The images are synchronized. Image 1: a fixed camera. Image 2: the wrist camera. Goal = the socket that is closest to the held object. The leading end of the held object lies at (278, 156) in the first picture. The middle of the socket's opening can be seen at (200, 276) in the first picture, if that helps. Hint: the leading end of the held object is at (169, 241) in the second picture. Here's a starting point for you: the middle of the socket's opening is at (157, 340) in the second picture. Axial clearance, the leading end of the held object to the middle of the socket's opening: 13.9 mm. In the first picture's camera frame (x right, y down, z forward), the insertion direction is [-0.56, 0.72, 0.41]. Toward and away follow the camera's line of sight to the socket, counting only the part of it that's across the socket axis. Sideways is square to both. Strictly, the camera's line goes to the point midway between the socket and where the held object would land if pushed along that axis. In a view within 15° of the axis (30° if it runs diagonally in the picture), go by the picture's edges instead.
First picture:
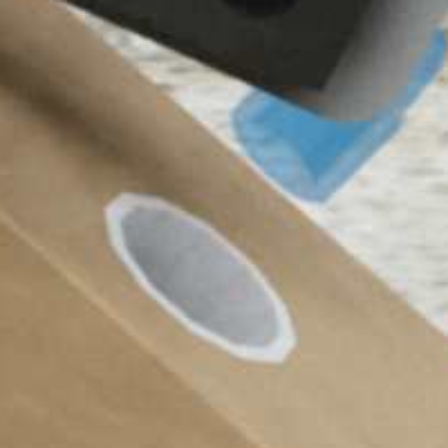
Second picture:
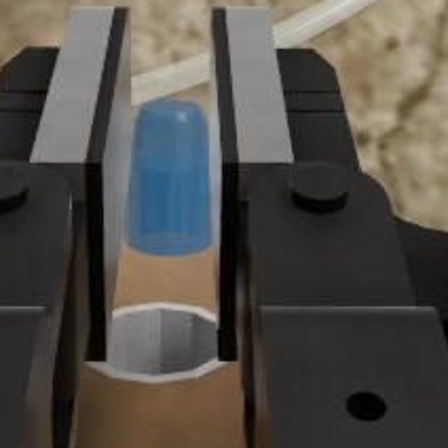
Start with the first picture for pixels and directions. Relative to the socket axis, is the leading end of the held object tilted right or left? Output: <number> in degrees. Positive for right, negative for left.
-4

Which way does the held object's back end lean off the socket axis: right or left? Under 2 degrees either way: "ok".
right

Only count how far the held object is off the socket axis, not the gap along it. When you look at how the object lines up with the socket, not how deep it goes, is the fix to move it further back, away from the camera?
Yes

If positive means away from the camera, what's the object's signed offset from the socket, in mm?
-2.0 mm
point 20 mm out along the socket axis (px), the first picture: (342, 111)
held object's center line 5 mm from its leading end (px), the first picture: (317, 117)
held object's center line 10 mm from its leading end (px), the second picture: (170, 162)
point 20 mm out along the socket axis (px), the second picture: (156, 188)
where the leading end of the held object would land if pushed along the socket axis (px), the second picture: (170, 347)
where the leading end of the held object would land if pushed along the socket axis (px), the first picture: (180, 271)

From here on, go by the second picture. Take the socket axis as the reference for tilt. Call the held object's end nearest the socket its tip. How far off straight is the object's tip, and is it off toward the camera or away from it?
4°, toward the camera
